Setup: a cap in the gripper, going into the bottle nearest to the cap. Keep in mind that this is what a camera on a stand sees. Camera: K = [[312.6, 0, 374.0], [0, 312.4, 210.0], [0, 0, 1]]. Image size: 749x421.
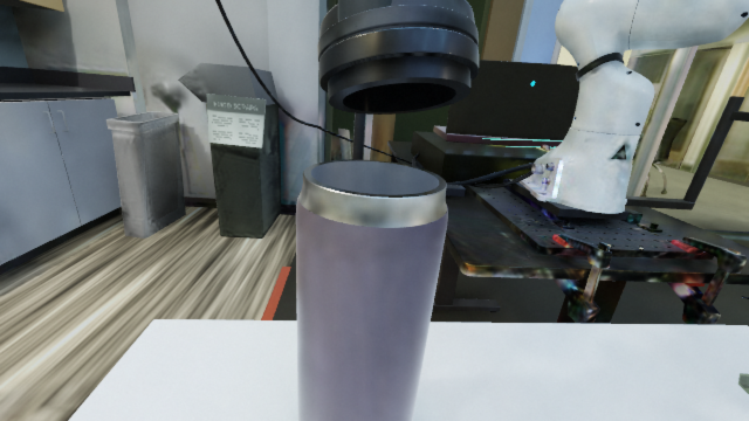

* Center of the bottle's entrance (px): (375,174)
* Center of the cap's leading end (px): (398,99)
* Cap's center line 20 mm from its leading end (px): (396,58)
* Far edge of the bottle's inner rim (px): (377,161)
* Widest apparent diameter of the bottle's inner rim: 129 px
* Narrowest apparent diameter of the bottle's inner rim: 32 px
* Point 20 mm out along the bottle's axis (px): (378,138)
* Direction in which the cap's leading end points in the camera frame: [0.05, 0.99, 0.10]
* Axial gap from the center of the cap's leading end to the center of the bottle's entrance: 0.040 m
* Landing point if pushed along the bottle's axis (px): (390,177)
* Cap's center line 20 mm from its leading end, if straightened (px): (403,55)
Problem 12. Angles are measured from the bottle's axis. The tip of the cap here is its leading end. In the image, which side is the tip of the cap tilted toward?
Right
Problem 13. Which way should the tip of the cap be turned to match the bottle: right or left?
Left
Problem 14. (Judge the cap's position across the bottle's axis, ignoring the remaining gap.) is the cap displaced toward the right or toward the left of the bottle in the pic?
toward the right
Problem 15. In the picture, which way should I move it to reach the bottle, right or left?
left
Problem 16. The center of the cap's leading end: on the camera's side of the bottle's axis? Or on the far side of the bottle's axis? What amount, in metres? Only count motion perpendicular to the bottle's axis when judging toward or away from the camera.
Can't tell exactly from this view: somewhere between 0.005 m to the camera's side and 0.006 m to the far side. I'd look again from closer, or from another side.
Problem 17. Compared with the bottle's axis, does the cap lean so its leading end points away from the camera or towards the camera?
Towards
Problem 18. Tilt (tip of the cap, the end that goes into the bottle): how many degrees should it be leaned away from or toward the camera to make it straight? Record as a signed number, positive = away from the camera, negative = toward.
15°
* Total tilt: 17°
